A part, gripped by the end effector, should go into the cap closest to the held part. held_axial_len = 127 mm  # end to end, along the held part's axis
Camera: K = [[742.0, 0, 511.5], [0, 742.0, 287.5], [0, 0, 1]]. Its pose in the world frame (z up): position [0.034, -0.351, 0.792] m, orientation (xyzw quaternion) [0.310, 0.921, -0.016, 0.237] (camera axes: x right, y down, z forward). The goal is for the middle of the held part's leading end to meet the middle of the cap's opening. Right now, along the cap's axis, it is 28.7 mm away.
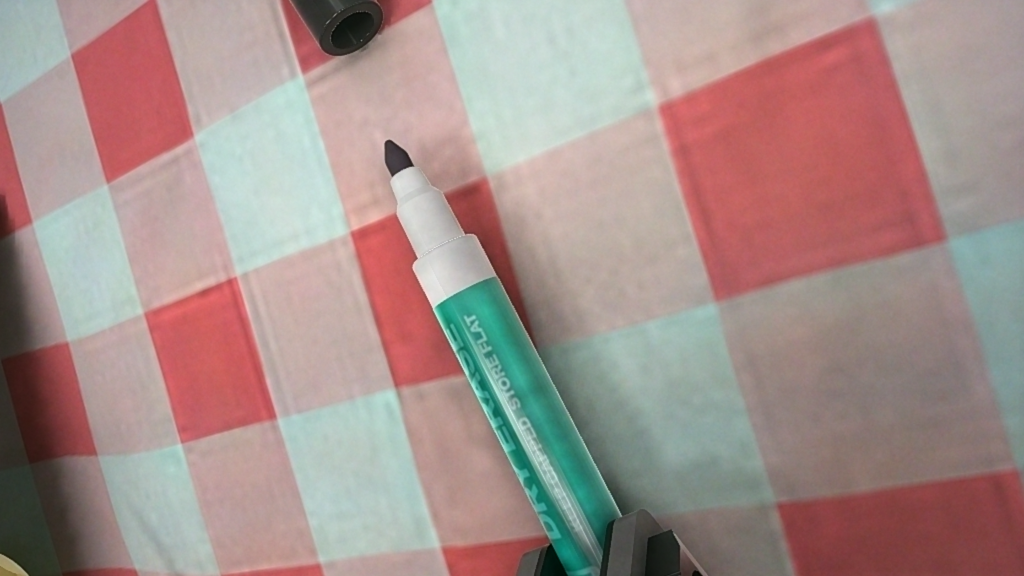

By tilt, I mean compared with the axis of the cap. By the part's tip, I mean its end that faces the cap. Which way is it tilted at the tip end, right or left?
right
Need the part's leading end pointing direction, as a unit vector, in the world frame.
[-0.15, -0.99, 0.01]
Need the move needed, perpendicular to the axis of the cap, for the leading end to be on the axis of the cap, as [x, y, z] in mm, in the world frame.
[-4.5, 0.0, -8.1]
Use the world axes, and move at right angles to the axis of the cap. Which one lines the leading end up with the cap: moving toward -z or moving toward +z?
-z
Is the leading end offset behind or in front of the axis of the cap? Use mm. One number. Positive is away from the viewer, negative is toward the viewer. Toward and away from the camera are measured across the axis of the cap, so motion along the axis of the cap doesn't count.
-5.4
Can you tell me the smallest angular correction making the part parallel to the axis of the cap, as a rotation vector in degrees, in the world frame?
[1, 0, 9]
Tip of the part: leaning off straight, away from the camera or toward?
Toward
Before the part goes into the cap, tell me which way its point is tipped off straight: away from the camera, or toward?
Toward
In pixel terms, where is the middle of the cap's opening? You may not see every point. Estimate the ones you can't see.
(352, 30)
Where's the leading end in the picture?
(387, 140)
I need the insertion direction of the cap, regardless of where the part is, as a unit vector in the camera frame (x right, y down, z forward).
[-0.56, -0.81, 0.18]
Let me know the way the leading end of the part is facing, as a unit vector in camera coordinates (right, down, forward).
[-0.46, -0.88, 0.10]
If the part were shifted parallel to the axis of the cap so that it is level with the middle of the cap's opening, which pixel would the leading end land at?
(316, 38)
